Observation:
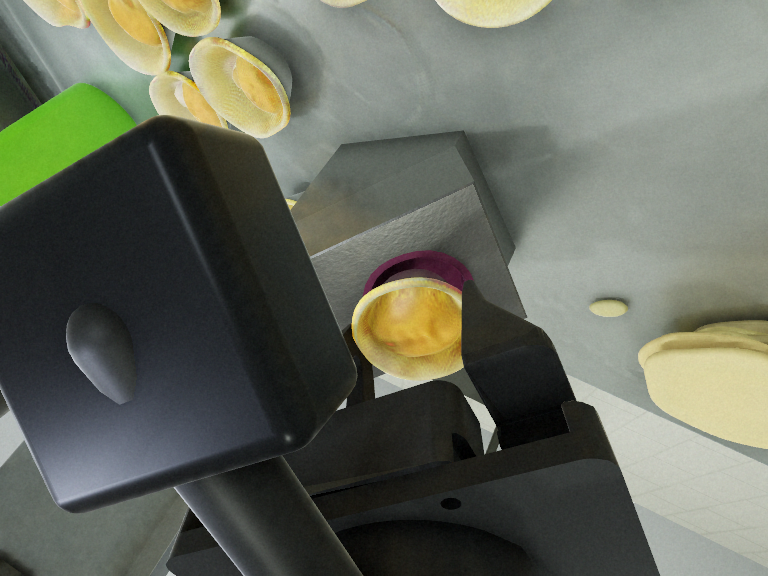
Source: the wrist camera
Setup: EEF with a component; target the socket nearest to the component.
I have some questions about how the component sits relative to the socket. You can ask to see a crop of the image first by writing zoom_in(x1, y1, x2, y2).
zoom_in(310, 160, 490, 340)
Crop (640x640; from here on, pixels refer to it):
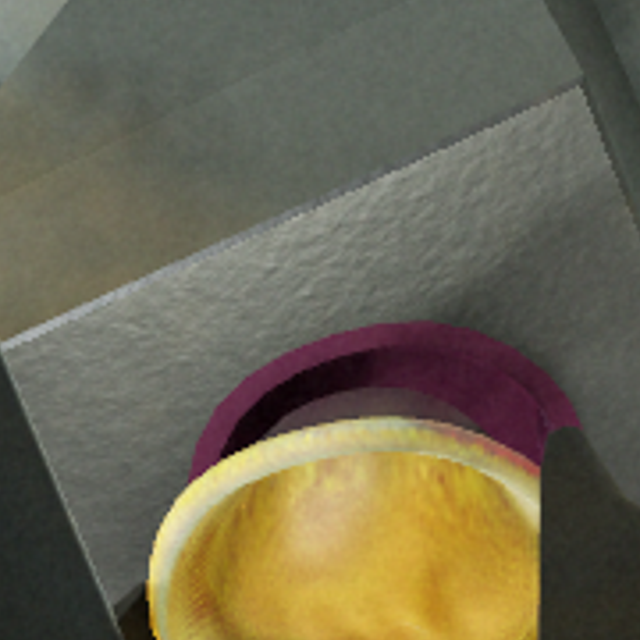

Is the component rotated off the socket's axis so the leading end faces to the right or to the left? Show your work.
Leading end at (376, 492)
20 mm back along its center line: (378, 598)
If it were straight, that would be at (400, 601)
The difference has a component of 20.0 px to the left
At about 9.02 px/mm, that's 20.0 / 9.02 = 2.2 mm
Its rear end leans asin(2.2 / 20) = 6° that way, so its leading end points to the right
Answer: right

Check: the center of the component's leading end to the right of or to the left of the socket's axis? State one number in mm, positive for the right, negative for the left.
-1.3

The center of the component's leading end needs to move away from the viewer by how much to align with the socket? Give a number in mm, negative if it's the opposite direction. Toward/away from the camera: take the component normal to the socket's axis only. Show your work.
Leading end at (376, 492), socket at (387, 496)
Gap along the axis ≈ 6.8 mm
Pushed straight in, it lands at (368, 459)
Its miss has a component of 40.8 px toward the viewer
Scale that way ≈ 6.33 px/mm
Offset = 40.8 / 6.33 = 6.4 mm
Answer: 6.4

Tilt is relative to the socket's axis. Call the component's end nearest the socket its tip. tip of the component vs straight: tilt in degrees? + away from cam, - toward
+3°

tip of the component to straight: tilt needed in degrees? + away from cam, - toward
-3°
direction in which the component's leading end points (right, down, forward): [0.04, -0.57, 0.82]
